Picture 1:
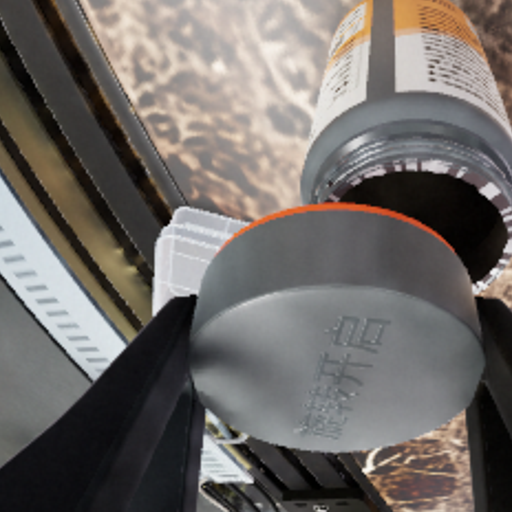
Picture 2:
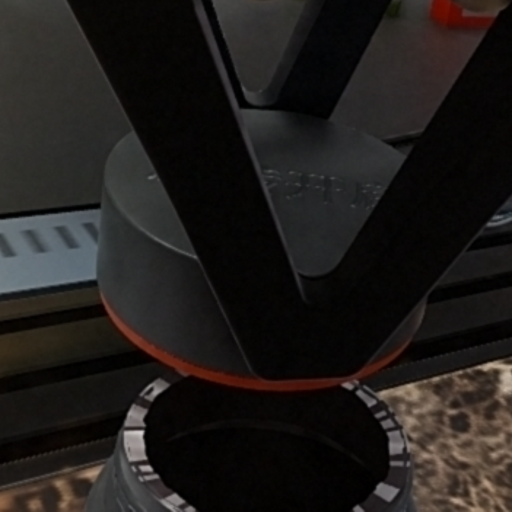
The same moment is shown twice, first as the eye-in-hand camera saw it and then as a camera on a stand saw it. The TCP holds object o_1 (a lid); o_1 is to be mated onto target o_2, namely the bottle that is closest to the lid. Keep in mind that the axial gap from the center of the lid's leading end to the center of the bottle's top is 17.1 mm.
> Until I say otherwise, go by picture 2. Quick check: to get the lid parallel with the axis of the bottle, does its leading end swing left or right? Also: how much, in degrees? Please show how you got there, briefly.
Leading end at (263, 286)
10 mm back along its center line: (272, 232)
If it were straight, that would be at (271, 230)
The difference has a component of 1.2 px right
At about 6.6 px/mm, that's 1.2 / 6.6 = 0.2 mm
Its tail end leans asin(0.2 / 10) = 1° that way, so its leading end points left
=> right, 1 deg
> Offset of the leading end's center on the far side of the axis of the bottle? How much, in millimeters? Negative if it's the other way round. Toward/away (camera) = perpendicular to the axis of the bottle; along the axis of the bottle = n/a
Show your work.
Picture 2: leading end at (263, 286), bottle at (270, 434)
Picture 1: leading end at (336, 304), bottle at (415, 244)
Let g be the gap along the axis, d the offset away from picture 2's camera, and s the offset to the right in picture 2
s ≈ -4.5 mm
In picture 2 it looks 22.3 mm out along the axis: 0.79 g + 0.62 d + 0.01 s = 22.3
In picture 1 it looks -15.2 mm across the axis (right is positive): -0.94 d + 0.35 s = -15.2
Solving: g = 16.9 mm, d = 14.5 mm
=> 14.5
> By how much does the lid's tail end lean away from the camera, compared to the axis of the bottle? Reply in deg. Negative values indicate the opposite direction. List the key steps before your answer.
Leading end at (263, 286)
10 mm back along its center line: (272, 232)
If it were straight, that would be at (271, 230)
The difference has a component of 2.4 px closer to the camera
At about 3.0 px/mm, that's 2.4 / 3.0 = 0.8 mm
Its tail end leans asin(0.8 / 10) = 5° that way, so its leading end points farther from the camera
=> -5
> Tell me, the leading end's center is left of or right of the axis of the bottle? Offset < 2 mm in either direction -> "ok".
left
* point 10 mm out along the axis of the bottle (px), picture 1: (416, 278)
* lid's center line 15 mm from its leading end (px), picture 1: (335, 368)
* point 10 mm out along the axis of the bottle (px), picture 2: (279, 380)
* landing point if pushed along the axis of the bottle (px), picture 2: (250, 375)
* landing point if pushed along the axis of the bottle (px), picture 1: (342, 243)
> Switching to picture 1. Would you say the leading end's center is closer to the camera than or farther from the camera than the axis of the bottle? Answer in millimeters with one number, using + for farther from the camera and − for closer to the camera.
0.5
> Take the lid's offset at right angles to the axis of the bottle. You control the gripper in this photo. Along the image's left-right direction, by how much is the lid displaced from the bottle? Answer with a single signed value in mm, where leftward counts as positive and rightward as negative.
+15.2 mm
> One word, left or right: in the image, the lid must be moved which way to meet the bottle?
right
